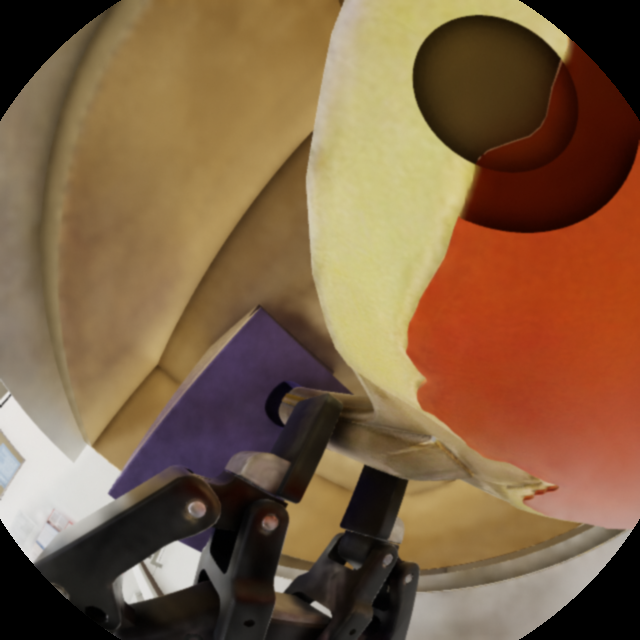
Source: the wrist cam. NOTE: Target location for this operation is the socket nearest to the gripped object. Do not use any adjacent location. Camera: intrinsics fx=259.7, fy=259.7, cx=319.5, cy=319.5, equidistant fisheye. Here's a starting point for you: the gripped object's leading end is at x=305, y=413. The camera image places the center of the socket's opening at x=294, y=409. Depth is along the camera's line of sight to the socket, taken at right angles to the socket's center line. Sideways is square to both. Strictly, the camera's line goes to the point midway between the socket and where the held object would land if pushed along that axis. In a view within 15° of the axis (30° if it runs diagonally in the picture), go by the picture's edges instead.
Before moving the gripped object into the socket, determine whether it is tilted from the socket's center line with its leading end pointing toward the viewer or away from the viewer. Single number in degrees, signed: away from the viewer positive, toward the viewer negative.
0

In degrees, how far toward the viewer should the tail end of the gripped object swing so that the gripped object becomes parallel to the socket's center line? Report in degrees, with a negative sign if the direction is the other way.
0

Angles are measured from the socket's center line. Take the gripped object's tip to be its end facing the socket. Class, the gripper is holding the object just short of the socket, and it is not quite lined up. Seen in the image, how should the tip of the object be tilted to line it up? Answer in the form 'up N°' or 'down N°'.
up 2°

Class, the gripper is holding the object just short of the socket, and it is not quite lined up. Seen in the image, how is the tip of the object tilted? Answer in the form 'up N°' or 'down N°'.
down 2°

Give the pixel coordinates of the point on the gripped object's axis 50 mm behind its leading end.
x=355, y=429

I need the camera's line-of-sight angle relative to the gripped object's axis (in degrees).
26°

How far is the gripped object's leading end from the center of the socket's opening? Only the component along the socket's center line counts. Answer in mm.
13.8 mm

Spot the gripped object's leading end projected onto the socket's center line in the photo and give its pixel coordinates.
x=302, y=413

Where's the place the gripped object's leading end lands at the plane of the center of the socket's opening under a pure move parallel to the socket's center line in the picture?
x=296, y=410
